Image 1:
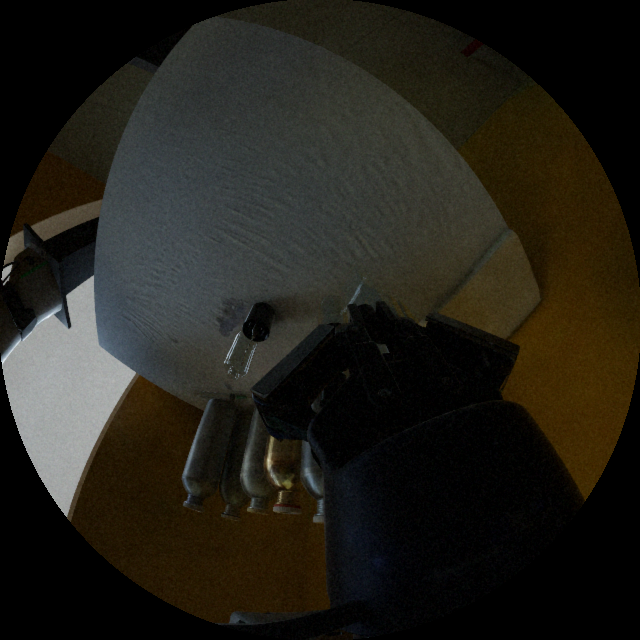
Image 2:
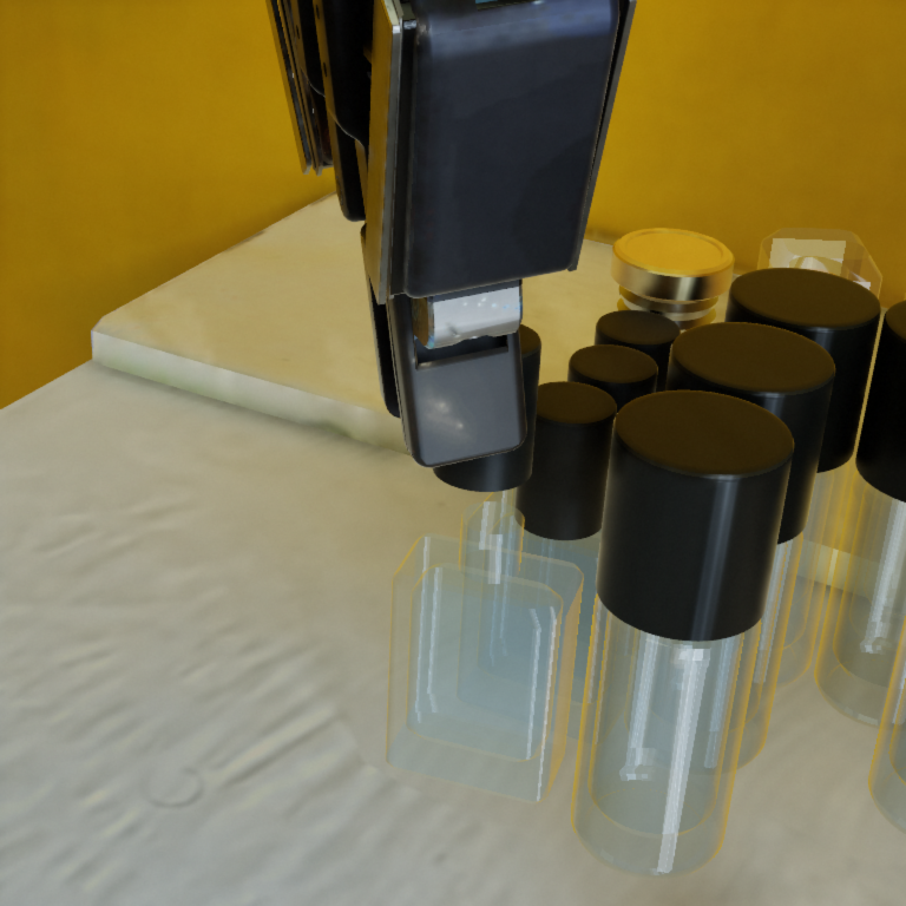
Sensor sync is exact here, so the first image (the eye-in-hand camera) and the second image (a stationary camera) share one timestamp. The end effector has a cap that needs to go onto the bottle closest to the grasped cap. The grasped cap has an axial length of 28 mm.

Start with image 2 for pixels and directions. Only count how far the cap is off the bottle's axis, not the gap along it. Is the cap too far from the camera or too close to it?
Too close to the camera, by 2.0 mm.
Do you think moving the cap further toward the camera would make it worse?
Yes
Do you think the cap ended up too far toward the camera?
Yes
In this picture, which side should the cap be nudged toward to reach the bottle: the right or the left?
It should be nudged toward the right.
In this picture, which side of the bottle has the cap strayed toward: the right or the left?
It has strayed toward the left.
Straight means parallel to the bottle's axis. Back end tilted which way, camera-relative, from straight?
Away from the camera.
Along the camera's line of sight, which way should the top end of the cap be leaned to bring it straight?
Toward the camera
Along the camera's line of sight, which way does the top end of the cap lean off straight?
Away from the camera
